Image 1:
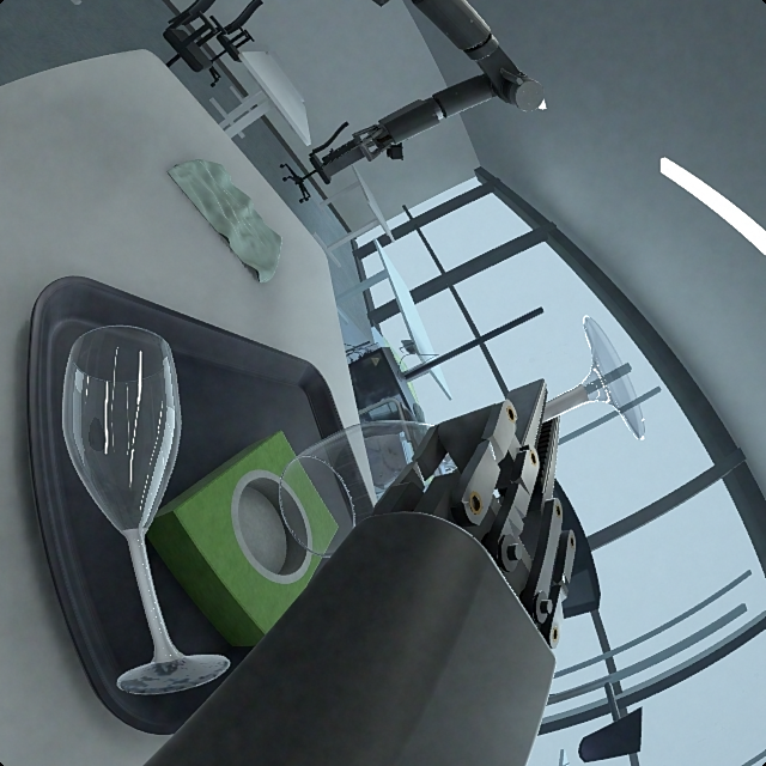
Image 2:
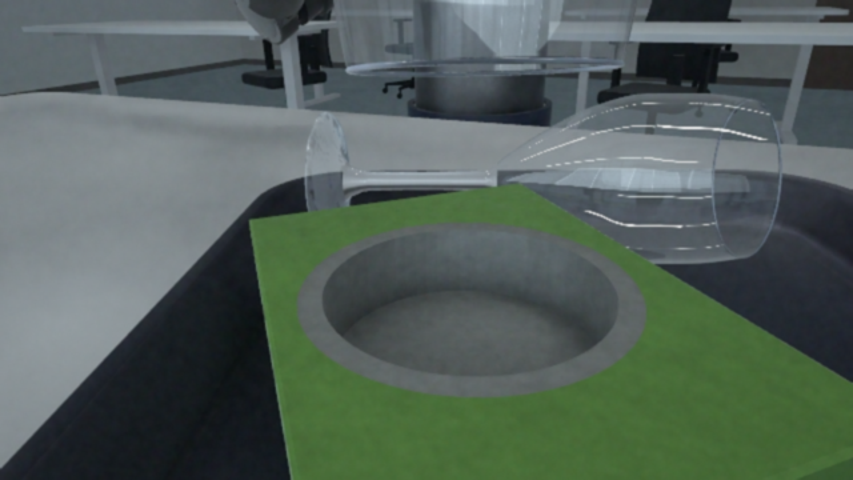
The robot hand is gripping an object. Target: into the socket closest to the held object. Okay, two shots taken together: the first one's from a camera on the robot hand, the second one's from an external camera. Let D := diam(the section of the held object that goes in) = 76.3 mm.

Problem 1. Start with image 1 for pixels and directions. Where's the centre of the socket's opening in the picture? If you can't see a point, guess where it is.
[275, 525]
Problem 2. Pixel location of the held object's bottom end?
[319, 505]
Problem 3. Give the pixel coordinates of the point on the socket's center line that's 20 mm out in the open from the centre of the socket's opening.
[295, 519]
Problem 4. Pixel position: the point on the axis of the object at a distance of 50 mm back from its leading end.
[379, 482]
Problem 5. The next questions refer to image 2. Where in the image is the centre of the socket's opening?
[467, 285]
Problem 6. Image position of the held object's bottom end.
[481, 72]
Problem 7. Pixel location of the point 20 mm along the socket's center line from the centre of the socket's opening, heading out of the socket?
[468, 218]
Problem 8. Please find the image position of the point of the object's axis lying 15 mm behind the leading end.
[482, 11]
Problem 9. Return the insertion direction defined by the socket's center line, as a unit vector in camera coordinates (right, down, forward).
[0.02, 0.91, 0.41]
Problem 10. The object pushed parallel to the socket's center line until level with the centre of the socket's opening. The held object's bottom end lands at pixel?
[477, 258]
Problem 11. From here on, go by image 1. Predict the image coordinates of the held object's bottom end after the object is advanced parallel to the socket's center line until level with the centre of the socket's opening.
[260, 525]
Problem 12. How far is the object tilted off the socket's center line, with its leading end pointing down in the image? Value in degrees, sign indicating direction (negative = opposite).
0
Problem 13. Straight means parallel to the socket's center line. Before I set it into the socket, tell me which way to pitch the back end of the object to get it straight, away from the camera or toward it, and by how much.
Away from the camera by 9°
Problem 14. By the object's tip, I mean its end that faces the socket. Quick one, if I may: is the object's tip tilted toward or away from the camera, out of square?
Away
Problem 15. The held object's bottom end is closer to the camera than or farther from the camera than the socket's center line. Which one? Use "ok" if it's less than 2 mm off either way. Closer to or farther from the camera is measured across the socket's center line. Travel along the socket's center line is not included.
Closer
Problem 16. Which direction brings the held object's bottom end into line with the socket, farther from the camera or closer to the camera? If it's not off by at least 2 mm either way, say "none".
Farther
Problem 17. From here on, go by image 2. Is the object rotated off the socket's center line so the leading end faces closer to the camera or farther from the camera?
Closer
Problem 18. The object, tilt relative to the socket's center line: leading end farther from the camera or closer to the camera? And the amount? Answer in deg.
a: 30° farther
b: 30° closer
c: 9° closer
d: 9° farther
c
